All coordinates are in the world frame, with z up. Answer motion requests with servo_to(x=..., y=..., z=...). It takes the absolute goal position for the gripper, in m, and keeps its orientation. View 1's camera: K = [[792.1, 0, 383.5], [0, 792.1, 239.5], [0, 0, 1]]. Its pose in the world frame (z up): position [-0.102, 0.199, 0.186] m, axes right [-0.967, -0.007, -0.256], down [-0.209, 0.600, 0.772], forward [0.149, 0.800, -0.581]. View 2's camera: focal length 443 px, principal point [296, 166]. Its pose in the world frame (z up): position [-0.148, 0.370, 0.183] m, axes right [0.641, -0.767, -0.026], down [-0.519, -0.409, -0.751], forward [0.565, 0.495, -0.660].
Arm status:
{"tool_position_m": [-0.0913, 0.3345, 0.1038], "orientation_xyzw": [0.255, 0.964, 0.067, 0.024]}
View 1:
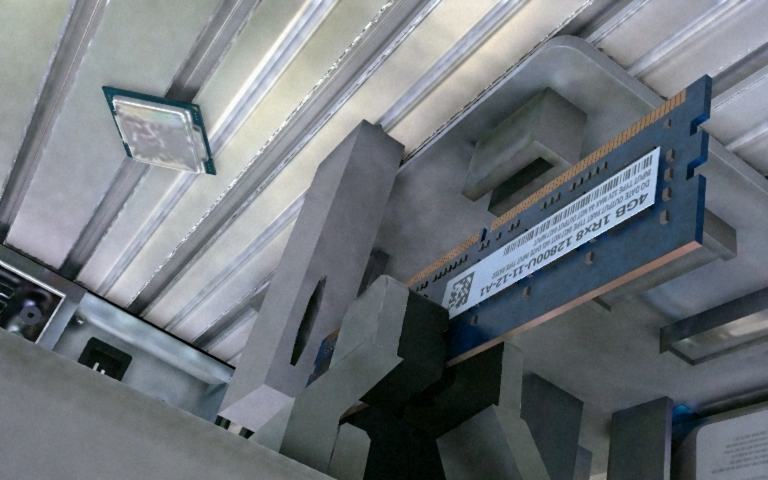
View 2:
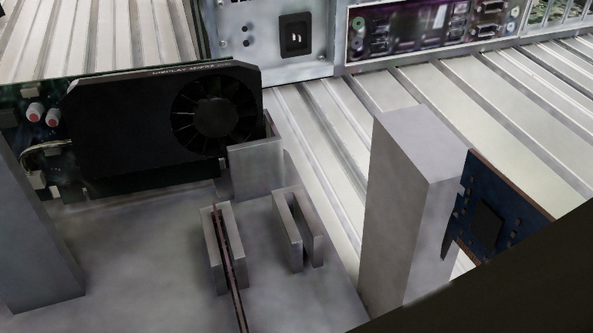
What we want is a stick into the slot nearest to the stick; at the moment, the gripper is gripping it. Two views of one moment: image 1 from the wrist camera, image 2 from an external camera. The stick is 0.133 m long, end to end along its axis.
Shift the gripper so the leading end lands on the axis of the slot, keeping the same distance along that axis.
servo_to(x=-0.0870, y=0.3318, z=0.0822)
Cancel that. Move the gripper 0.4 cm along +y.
servo_to(x=-0.0913, y=0.3385, z=0.1038)
